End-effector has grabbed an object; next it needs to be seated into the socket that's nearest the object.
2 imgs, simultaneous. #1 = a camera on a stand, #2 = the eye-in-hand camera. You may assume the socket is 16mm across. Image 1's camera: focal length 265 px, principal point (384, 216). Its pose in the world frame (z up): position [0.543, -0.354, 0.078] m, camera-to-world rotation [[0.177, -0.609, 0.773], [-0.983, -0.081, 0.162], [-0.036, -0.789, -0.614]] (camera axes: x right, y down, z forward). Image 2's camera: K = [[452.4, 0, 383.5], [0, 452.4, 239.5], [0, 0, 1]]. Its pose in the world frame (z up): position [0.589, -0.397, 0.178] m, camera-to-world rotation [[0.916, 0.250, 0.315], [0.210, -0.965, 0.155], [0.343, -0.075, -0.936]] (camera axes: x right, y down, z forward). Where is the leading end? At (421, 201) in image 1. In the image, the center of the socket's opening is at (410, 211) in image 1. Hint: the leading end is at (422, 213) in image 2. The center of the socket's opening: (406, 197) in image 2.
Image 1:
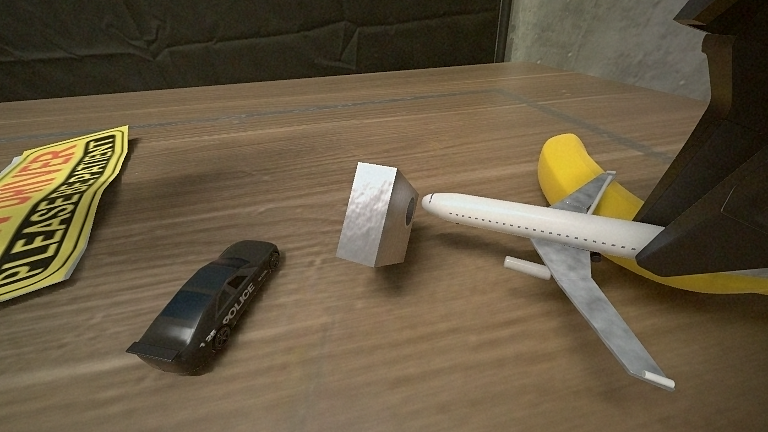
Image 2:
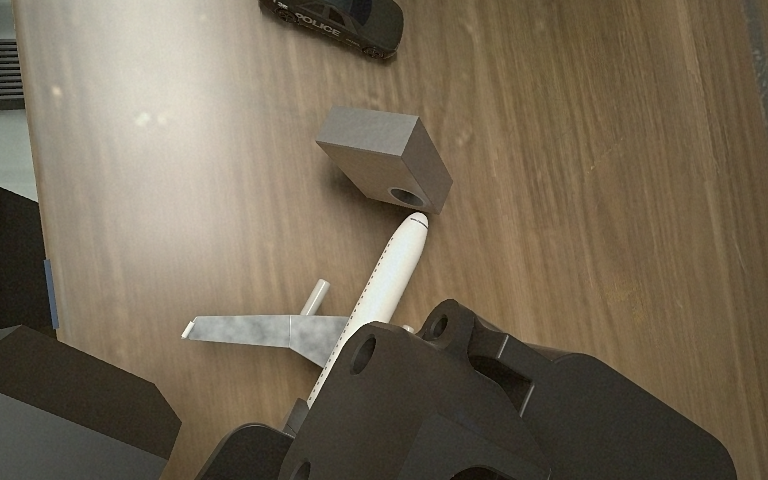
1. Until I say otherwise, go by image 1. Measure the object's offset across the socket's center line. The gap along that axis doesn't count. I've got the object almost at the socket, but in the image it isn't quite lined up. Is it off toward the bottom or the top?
top
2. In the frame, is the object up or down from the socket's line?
It's up from the line in the frame.
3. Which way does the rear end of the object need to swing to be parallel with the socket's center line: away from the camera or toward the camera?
Away
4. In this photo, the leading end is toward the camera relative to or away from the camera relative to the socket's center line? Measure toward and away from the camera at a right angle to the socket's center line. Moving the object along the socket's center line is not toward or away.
Away
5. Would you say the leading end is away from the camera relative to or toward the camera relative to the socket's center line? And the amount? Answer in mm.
Away, 6.6 mm
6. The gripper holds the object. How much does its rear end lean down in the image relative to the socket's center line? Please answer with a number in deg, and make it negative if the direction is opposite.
0
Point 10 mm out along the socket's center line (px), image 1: (428, 215)
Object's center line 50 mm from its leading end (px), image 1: (519, 219)
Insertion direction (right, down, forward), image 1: [-0.93, -0.20, 0.31]
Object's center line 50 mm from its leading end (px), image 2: (373, 312)
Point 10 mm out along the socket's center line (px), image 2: (398, 217)
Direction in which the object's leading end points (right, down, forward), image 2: [0.43, -0.85, 0.29]
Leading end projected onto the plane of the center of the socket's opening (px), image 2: (425, 206)
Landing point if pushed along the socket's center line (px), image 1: (415, 200)
